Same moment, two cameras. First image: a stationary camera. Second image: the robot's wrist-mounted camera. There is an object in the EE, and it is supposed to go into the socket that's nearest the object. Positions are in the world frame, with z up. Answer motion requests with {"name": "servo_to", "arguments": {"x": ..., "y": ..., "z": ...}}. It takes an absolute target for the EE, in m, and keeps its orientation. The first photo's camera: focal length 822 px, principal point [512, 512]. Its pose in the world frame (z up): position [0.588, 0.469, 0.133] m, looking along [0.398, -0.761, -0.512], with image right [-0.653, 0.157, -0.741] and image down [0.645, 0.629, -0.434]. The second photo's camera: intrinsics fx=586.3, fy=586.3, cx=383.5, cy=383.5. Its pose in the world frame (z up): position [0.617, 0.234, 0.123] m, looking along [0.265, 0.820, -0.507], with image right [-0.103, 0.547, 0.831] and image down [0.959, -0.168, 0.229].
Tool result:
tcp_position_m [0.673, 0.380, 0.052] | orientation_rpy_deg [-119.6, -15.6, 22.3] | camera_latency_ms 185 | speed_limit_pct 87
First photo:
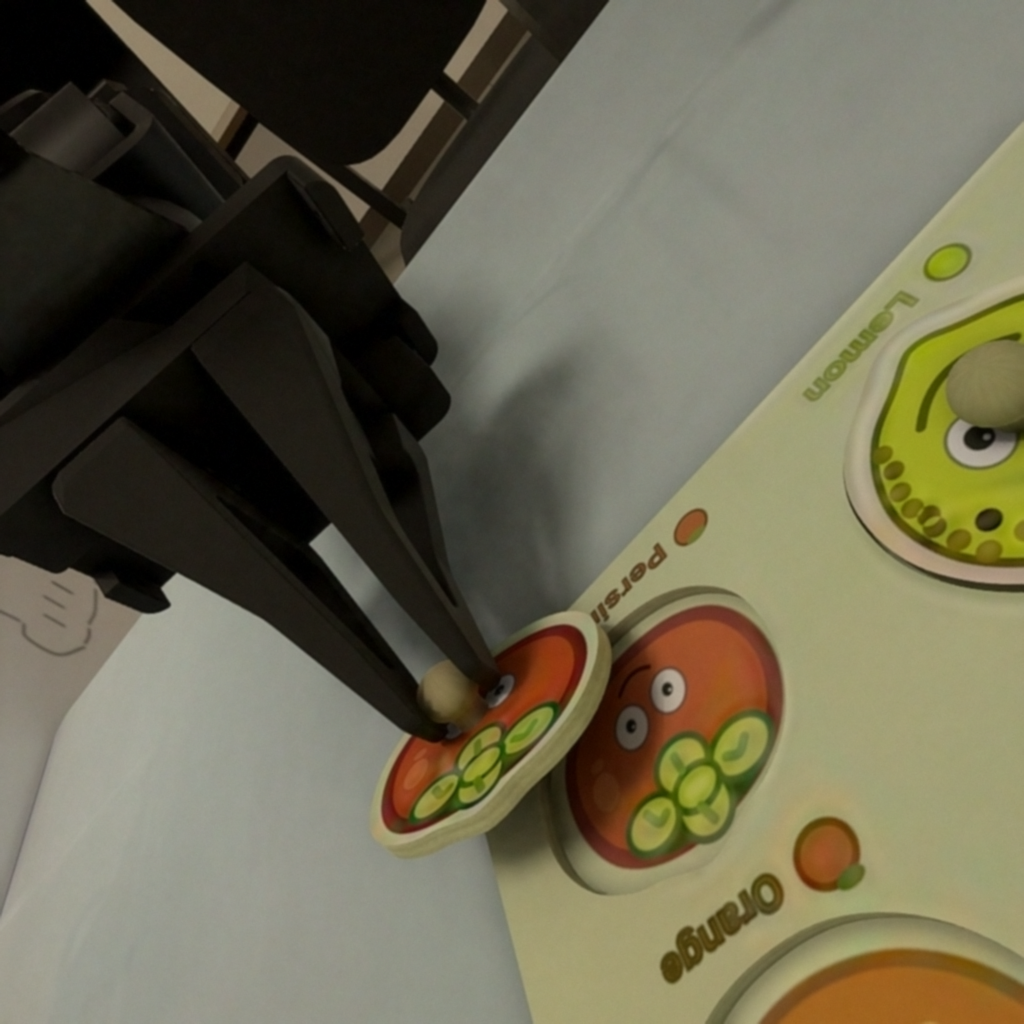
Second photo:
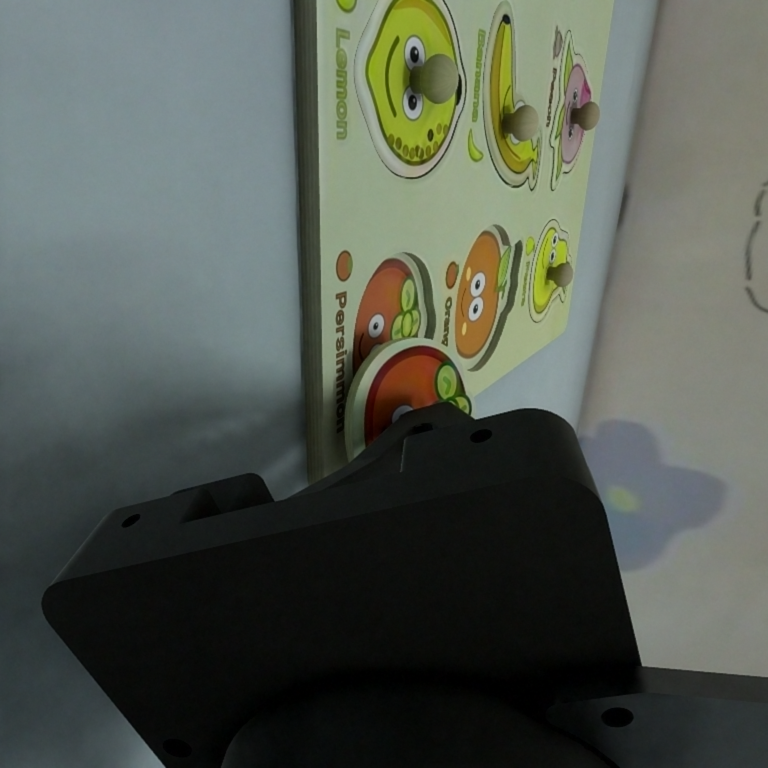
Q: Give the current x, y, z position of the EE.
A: [0.673, 0.380, 0.052]
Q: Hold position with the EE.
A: {"name": "servo_to", "arguments": {"x": 0.673, "y": 0.380, "z": 0.052}}
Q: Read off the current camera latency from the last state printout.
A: 185 ms
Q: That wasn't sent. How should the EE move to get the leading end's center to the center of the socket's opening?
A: {"name": "servo_to", "arguments": {"x": 0.651, "y": 0.389, "z": 0.039}}
